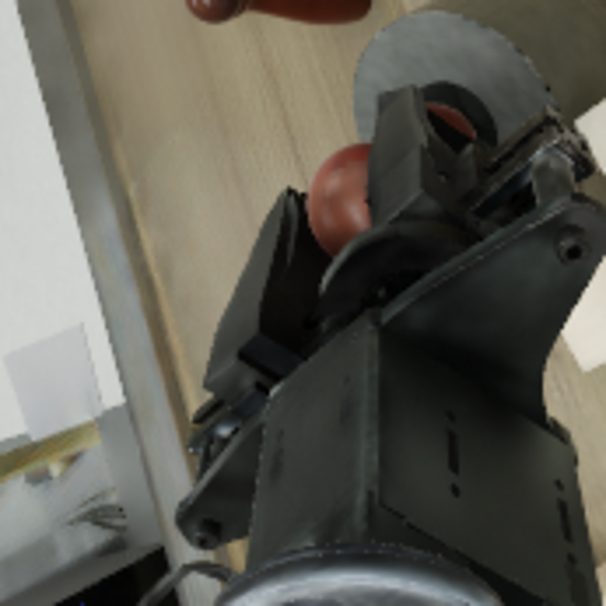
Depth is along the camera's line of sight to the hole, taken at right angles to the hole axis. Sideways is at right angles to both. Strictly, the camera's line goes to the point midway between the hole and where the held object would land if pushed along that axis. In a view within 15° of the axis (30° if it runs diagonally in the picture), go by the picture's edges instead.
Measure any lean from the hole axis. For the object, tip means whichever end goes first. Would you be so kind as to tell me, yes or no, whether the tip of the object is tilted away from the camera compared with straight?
Yes
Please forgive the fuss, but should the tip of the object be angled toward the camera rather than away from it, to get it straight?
Yes
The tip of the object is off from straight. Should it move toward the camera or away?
toward
